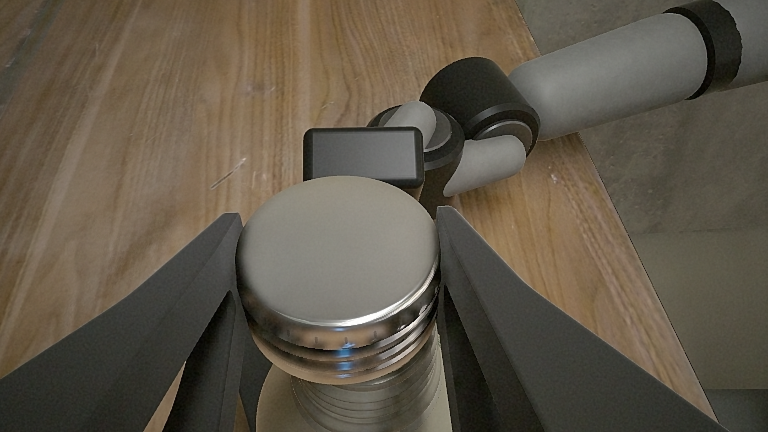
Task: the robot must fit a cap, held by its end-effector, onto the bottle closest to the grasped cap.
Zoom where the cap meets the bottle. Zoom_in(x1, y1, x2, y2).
zoom_in(210, 132, 510, 432)
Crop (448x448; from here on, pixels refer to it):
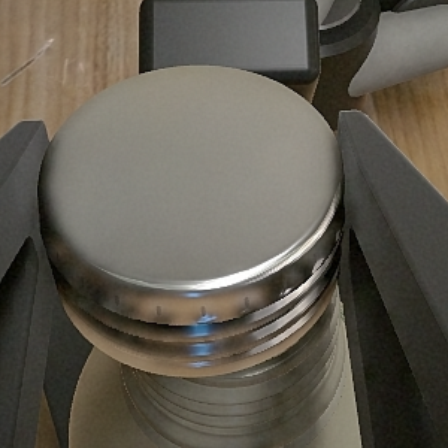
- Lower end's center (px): x=199, y=246
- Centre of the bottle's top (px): x=229, y=277
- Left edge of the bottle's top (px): x=120, y=286
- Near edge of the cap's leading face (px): x=205, y=377
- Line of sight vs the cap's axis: 37°
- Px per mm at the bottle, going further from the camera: 5.7
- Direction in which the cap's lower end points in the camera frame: [0.00, 0.70, 0.71]
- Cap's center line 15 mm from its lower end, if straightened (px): x=192, y=178
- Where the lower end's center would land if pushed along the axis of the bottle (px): x=204, y=306

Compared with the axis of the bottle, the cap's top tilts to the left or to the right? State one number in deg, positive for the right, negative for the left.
0

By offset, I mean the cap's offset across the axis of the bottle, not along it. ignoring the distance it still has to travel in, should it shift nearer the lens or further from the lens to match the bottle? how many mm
further from the lens, 4.6 mm

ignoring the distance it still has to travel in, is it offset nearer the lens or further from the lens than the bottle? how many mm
nearer the lens, 4.6 mm

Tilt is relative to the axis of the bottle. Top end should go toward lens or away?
toward

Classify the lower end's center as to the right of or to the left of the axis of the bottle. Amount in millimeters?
Left, 4.1 mm
